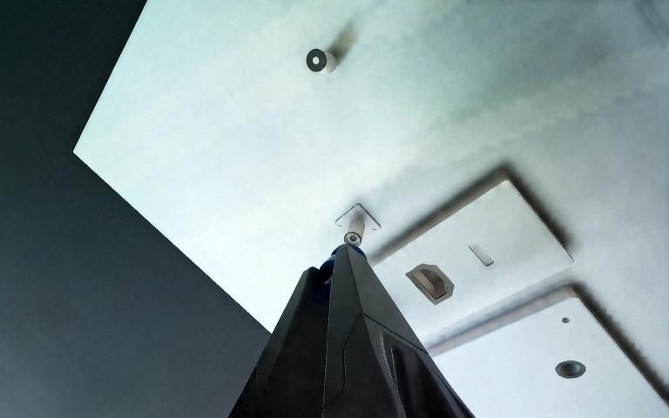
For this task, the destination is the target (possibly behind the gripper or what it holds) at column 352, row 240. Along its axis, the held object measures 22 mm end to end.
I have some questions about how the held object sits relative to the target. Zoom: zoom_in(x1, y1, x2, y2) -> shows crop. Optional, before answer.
zoom_in(280, 190, 400, 310)
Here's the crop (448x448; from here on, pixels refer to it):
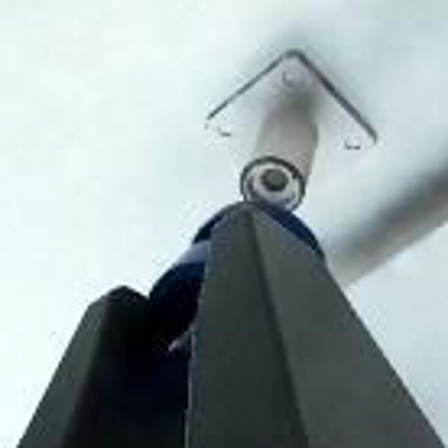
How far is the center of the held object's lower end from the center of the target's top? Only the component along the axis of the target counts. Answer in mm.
23.2 mm
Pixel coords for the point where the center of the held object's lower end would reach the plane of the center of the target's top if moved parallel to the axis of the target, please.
(292, 160)
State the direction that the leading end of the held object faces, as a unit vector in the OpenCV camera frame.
[0.36, -0.25, 0.90]
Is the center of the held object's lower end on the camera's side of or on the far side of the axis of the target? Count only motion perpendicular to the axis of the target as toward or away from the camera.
Camera's side
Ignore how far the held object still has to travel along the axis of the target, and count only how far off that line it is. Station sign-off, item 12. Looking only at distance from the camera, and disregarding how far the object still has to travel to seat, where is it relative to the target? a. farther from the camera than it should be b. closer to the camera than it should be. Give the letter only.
b
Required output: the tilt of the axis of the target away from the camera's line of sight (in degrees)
30.5 degrees
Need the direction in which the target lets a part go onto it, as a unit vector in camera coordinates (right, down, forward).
[0.21, -0.39, 0.90]
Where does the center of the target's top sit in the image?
(271, 188)
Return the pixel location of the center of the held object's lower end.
(261, 264)
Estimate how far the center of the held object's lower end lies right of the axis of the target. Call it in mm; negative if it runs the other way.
1.4
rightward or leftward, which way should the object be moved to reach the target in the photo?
leftward
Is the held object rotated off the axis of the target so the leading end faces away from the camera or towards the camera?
Away
